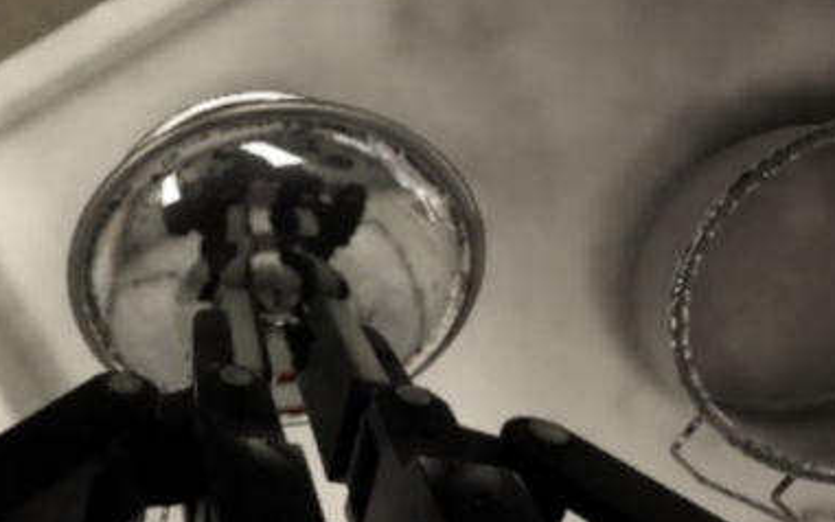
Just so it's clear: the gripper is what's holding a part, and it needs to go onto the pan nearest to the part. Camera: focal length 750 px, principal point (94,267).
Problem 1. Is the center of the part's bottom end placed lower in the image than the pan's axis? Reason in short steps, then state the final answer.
Leading end at (267,285), pan at (254,262)
Gap along the axis ≈ 43.6 mm
Pushed straight on, it lands at (254,251)
Its miss has a component of 11.1 px toward the top of the picture
Scale that way ≈ 3.35 px/mm
Offset = 11.1 / 3.35 = 3.3 mm
Answer: No
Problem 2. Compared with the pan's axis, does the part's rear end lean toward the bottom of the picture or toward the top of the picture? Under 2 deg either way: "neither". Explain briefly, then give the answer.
Leading end at (267,285)
20 mm back along its center line: (276,341)
If it were straight, that would be at (275,306)
The difference has a component of 37.3 px toward the bottom of the picture
At about 4.53 px/mm, that's 37.3 / 4.53 = 8.2 mm
Its rear end leans asin(8.2 / 20) = 24° that way, so its leading end points toward the top of the picture
Answer: Down
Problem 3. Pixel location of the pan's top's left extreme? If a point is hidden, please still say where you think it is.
(87,258)
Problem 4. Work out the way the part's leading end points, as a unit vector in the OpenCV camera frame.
[0.08, -0.59, 0.80]
